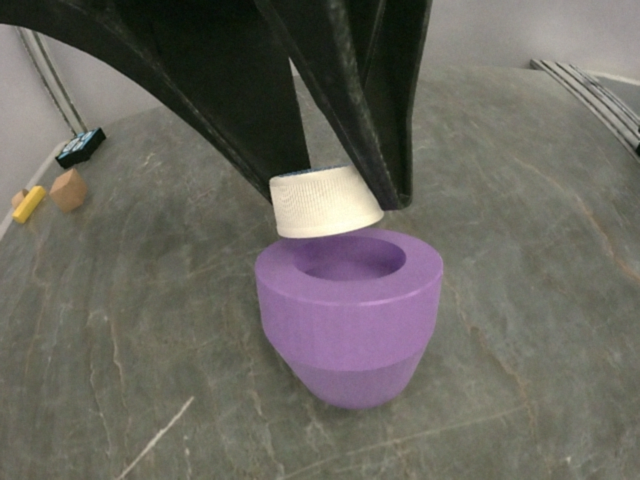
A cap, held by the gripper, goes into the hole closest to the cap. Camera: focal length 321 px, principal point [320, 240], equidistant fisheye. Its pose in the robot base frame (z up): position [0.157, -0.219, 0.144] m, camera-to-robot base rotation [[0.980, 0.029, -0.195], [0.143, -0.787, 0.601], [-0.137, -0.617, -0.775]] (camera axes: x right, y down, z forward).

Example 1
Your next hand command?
Tilt the cap's rear end 8° right and 5° closer to the camera, pivoting on its leading end. Move the cap 5 mm right and 3 mm closer to the camera. Then guide it straight in.
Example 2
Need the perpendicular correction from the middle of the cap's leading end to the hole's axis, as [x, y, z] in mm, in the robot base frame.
[5.4, -2.1, 1.3]
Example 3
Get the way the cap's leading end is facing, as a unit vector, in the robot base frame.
[0.15, -0.57, -0.80]
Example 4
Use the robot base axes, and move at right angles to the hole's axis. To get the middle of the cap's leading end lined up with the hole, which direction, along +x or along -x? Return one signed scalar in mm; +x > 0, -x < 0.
5
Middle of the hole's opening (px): [348, 255]
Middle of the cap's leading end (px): [330, 222]
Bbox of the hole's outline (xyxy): [291, 236, 406, 281]
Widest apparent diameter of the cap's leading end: 107 px
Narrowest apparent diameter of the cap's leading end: 22 px
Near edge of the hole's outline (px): [351, 281]
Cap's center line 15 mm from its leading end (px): [321, 170]
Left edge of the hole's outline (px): [291, 256]
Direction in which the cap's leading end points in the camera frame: [0.17, 0.95, 0.25]
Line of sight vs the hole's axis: 67°
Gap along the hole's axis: 9 mm
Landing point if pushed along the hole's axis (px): [331, 251]
